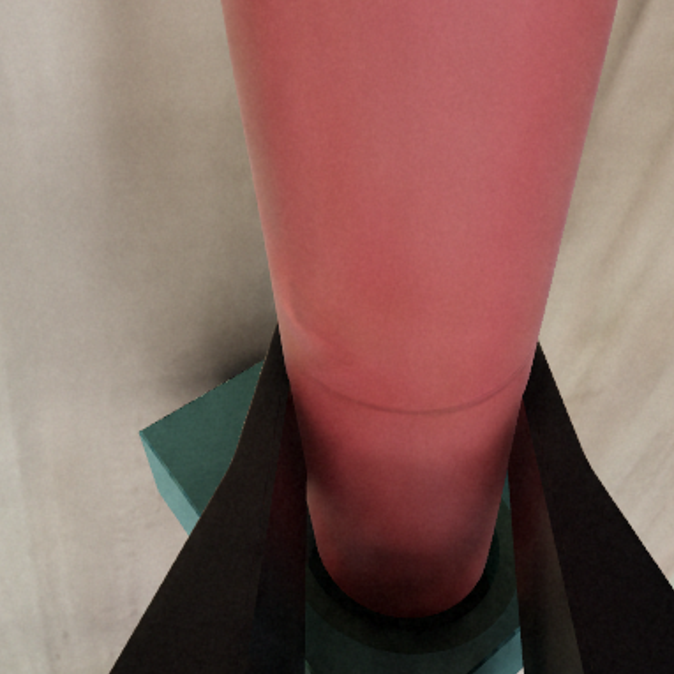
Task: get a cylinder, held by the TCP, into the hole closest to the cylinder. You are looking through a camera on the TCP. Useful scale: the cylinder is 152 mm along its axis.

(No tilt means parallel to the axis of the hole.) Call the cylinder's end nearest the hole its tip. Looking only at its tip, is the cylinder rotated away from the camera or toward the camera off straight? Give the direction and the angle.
Away from the camera, 6°

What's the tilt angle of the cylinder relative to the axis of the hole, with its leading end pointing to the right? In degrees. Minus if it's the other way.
0
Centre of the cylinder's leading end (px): (400,531)
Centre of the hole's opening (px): (398,535)
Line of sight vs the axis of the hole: 30°
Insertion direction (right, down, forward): [0.06, 0.74, 0.67]
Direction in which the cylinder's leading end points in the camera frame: [0.08, 0.67, 0.74]
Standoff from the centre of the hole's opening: 0.0017 m
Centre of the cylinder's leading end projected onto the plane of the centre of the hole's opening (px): (399,535)
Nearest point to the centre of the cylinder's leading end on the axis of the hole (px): (398,531)
